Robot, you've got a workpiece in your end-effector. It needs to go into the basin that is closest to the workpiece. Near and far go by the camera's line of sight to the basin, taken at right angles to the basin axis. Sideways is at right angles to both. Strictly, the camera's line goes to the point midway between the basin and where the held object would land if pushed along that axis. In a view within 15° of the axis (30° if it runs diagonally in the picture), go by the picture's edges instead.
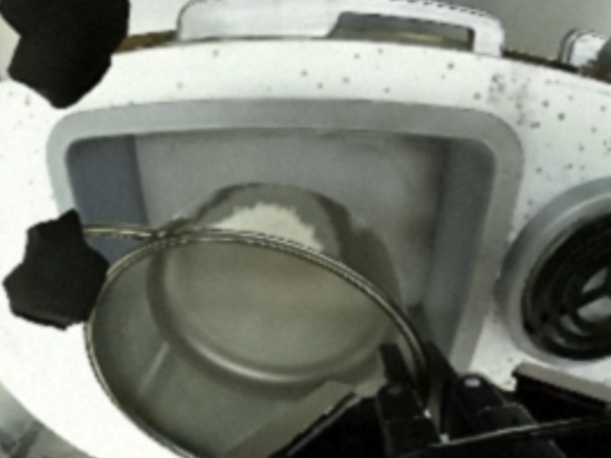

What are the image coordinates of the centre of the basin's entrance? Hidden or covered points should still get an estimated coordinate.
(266, 271)
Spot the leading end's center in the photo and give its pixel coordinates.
(274, 294)
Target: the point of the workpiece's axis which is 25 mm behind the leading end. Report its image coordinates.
(264, 328)
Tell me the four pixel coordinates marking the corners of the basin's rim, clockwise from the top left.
(59, 141), (502, 143), (444, 379), (125, 360)
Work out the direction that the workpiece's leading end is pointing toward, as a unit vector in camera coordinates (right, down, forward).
[0.03, -0.60, 0.80]
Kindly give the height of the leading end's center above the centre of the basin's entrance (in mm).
32.2
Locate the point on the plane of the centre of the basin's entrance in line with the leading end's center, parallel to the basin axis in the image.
(284, 258)
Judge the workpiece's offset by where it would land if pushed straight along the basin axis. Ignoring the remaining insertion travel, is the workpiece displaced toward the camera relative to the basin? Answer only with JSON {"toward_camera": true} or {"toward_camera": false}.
{"toward_camera": true}
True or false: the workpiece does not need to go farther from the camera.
False
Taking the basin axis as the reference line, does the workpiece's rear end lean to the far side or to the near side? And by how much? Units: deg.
0°
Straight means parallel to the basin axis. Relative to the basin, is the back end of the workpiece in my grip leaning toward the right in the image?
No
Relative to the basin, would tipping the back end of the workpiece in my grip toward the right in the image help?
Yes
